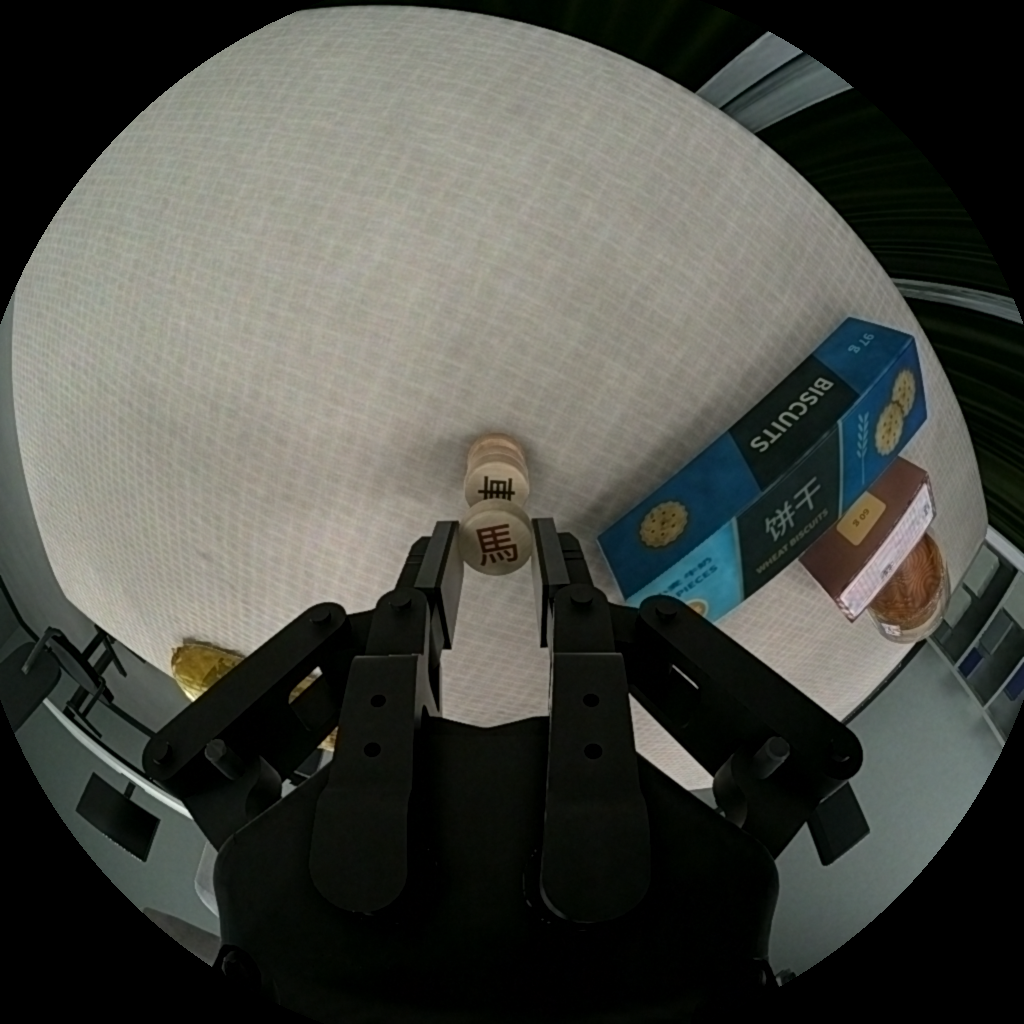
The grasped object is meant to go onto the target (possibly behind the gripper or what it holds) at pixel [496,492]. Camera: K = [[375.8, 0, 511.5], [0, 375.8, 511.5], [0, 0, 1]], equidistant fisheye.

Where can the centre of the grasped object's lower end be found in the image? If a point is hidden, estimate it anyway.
(496, 530)
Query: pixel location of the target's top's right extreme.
(529, 493)
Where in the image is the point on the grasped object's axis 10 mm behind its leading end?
(495, 545)
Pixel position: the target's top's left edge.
(463, 491)
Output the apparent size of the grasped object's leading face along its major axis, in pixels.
71
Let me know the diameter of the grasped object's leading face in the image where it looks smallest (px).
62
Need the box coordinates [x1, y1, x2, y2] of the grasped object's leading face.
[460, 497, 532, 559]
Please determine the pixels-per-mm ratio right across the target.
2.7
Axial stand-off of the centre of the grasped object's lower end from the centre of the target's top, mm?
18 mm
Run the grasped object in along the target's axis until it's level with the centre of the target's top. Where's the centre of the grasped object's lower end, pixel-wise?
(496, 506)
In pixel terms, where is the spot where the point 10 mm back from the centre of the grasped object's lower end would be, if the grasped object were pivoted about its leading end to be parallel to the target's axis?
(495, 546)
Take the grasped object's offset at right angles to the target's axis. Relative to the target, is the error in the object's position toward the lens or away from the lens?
Away from the lens
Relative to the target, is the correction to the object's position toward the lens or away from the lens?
Toward the lens
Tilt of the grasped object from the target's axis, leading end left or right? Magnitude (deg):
0°
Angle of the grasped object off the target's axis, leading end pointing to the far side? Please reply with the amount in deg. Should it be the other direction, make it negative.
2
